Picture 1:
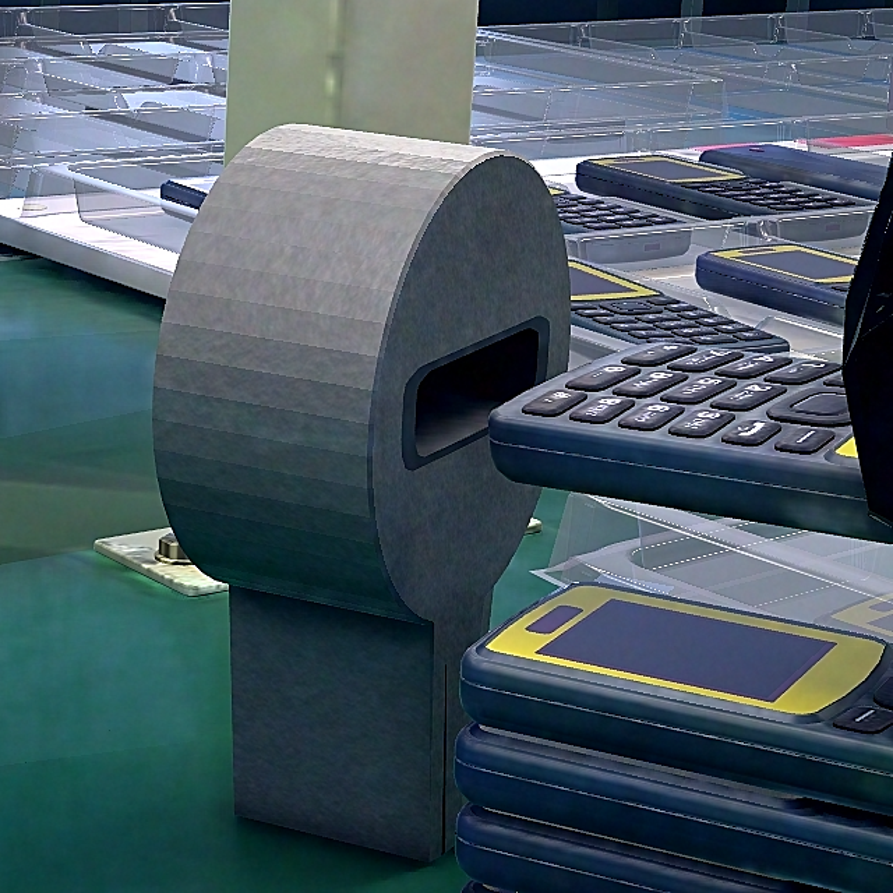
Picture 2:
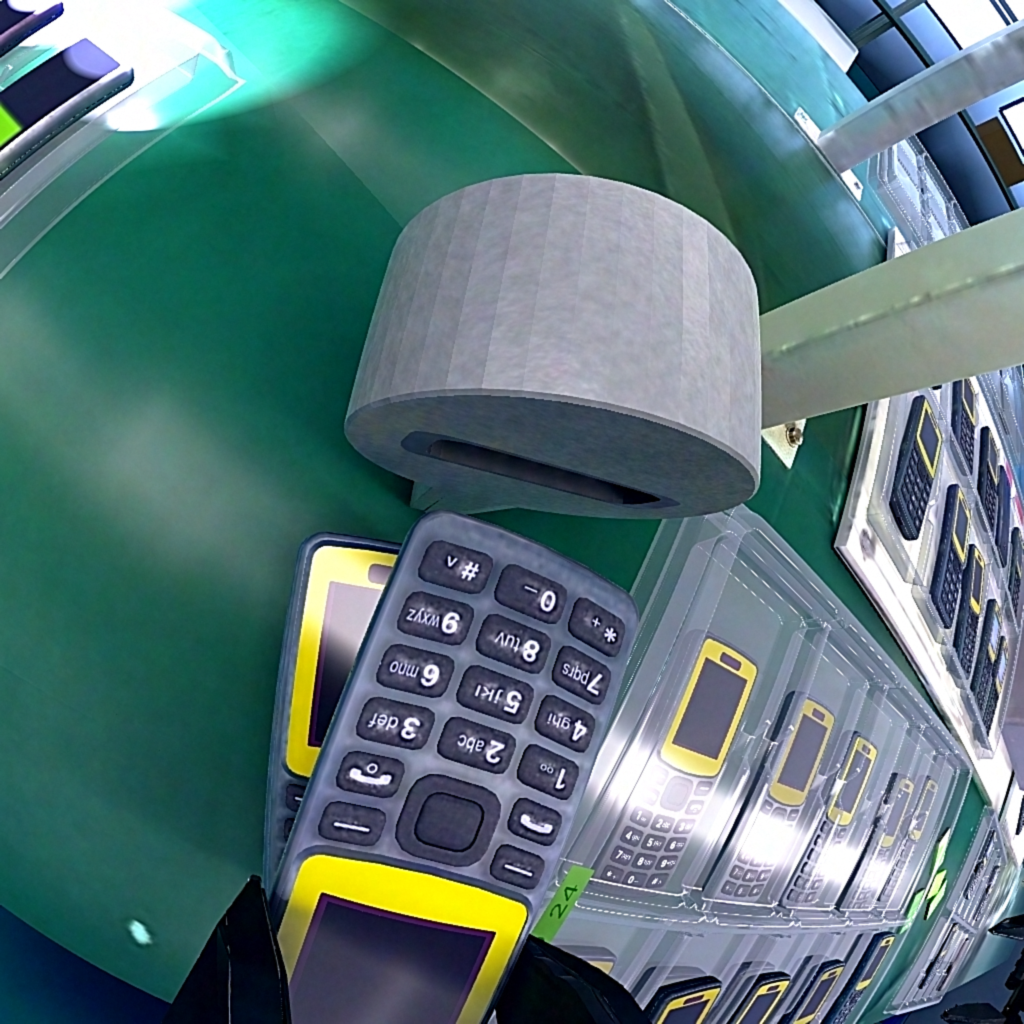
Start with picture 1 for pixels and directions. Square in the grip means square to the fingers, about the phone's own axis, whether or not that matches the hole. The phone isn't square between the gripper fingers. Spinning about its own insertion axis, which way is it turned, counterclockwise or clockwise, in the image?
counterclockwise

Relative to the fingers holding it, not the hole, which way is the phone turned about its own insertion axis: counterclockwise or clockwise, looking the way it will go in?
Counterclockwise

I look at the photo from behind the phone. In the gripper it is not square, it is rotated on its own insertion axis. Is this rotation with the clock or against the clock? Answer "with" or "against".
against

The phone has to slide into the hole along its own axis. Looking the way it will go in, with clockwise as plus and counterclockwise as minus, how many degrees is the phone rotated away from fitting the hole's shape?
-7°

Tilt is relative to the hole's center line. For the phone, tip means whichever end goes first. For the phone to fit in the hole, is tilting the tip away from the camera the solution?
No

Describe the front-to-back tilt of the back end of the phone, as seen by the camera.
Leaning toward the camera
